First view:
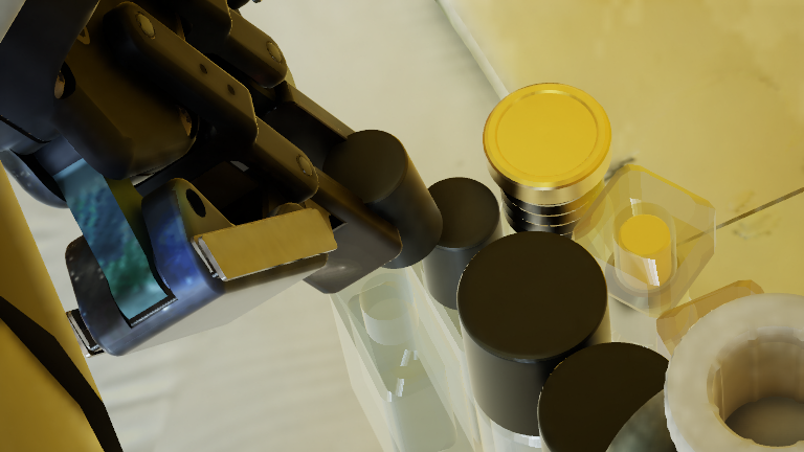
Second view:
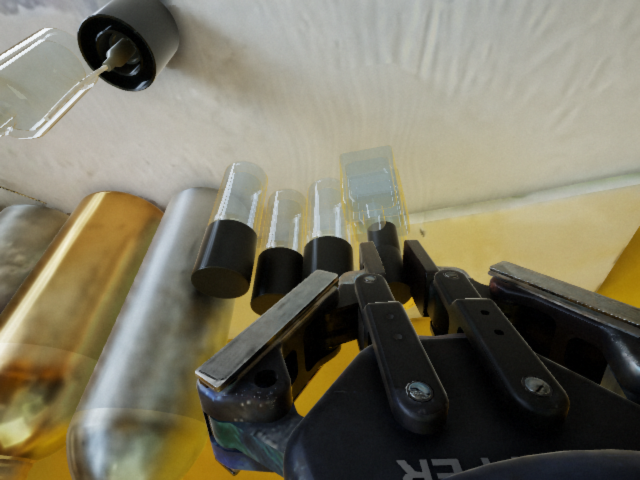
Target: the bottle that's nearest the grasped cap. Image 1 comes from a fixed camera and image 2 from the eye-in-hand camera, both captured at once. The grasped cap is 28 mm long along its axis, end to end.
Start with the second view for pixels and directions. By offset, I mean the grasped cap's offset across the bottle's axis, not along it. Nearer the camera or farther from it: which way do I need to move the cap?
Nearer the camera.
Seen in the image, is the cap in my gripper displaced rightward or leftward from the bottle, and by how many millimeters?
Rightward, 2.2 mm
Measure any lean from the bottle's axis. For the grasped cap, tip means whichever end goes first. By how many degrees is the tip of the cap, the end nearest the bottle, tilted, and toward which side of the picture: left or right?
4.2° to the left
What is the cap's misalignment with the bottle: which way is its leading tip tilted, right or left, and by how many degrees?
Left, 4.2 degrees
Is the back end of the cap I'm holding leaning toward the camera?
Yes.
